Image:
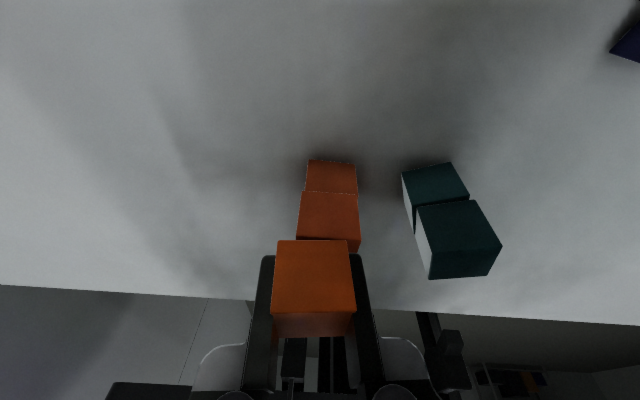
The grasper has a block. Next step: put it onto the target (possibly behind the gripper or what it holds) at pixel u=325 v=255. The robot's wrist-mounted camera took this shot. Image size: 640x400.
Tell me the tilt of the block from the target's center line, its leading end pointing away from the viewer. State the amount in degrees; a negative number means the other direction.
2

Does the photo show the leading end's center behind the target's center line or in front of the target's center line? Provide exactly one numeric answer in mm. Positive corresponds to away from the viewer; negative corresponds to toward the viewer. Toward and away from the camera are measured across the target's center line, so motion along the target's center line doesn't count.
-2.4

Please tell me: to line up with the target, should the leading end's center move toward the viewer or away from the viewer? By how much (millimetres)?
2.4 mm away

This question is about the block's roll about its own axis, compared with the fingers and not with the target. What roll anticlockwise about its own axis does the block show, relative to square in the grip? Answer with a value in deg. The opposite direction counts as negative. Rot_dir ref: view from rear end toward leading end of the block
-1

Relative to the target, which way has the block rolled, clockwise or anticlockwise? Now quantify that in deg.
0°

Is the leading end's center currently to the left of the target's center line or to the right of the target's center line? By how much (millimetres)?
6.0 mm left

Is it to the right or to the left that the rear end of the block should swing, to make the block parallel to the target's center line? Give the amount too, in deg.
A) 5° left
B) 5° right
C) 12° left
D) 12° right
A
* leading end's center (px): (311, 257)
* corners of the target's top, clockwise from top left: (295, 235), (362, 240), (351, 272), (295, 268)
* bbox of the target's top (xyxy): [295, 235, 362, 272]
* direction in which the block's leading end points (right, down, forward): [-0.05, -0.70, 0.71]
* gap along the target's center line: 2.6 mm
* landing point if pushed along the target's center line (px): (311, 252)
